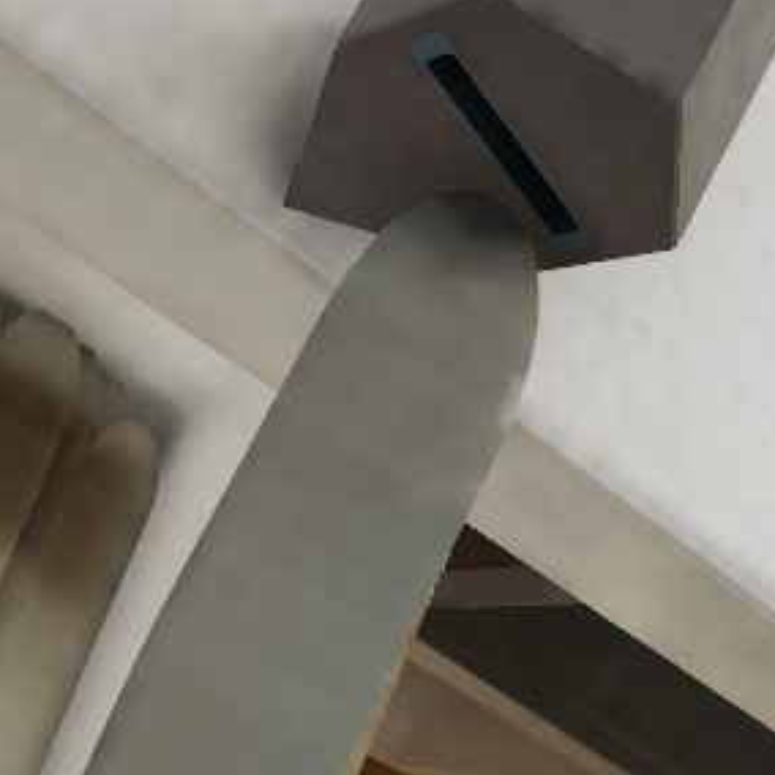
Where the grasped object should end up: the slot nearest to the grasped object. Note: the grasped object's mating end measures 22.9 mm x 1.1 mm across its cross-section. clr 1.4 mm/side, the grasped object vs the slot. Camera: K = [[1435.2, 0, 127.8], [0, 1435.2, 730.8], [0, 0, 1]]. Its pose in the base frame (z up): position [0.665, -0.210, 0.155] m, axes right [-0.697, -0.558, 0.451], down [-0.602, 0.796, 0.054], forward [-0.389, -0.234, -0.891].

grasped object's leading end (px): (504, 205)
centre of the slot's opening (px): (505, 149)
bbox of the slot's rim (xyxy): [422, 51, 583, 236]
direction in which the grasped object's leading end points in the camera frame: [0.46, -0.85, 0.25]
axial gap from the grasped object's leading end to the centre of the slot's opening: 6.1 mm
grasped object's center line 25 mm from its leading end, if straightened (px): (396, 401)
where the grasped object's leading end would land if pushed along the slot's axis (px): (529, 159)

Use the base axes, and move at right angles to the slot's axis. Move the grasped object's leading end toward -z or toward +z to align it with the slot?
-z

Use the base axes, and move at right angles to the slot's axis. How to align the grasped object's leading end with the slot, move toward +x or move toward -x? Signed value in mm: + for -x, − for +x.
-2.2

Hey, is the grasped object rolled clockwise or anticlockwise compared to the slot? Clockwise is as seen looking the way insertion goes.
anticlockwise

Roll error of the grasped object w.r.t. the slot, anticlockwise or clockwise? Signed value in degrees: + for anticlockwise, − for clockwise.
16.9

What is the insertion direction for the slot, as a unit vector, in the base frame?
[0.11, -0.99, 0.00]

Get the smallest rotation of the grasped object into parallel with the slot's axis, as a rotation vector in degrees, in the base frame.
[-3, 0, 1]

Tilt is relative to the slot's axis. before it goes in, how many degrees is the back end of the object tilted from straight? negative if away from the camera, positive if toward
+3.2°

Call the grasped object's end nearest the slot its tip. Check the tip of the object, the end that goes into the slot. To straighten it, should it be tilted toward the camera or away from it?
Toward the camera

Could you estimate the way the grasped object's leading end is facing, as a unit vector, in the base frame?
[0.10, -0.99, -0.06]

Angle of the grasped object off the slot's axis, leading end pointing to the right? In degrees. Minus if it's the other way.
-1.0

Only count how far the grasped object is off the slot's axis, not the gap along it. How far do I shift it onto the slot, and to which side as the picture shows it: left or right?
2.7 mm to the left
